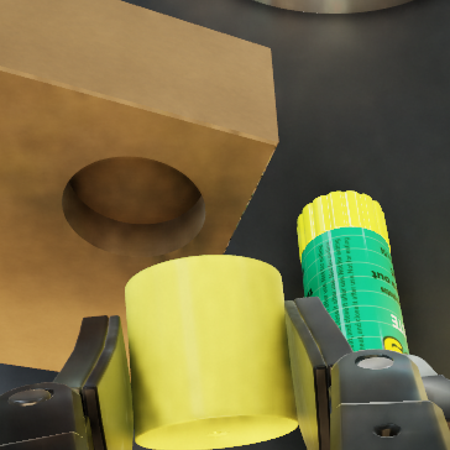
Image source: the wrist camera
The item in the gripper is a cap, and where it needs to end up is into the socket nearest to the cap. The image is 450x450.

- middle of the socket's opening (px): [134, 210]
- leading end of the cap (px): [204, 286]
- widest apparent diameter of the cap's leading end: 157 px
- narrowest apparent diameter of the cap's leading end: 58 px
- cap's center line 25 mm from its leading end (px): [215, 412]
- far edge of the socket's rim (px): [135, 257]
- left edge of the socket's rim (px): [62, 206]
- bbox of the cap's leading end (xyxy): [124, 254, 281, 313]
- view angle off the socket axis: 46 degrees
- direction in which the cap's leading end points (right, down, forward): [-0.12, -0.95, 0.29]
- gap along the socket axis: 35.6 mm
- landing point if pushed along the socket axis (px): [203, 160]
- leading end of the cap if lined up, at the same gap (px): [126, 334]
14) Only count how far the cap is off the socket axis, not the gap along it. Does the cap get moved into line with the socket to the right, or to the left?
left
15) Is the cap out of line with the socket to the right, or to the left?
right
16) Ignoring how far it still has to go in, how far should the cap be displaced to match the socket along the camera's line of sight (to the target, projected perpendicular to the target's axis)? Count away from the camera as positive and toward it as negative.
+16.7 mm
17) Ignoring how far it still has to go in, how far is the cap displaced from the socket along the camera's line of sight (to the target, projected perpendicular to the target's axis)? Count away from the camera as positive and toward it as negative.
-16.7 mm
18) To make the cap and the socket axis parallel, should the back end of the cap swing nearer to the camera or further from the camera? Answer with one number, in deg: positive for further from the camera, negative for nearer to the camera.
-17
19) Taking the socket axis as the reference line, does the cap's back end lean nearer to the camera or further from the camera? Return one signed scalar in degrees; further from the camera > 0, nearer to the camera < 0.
17
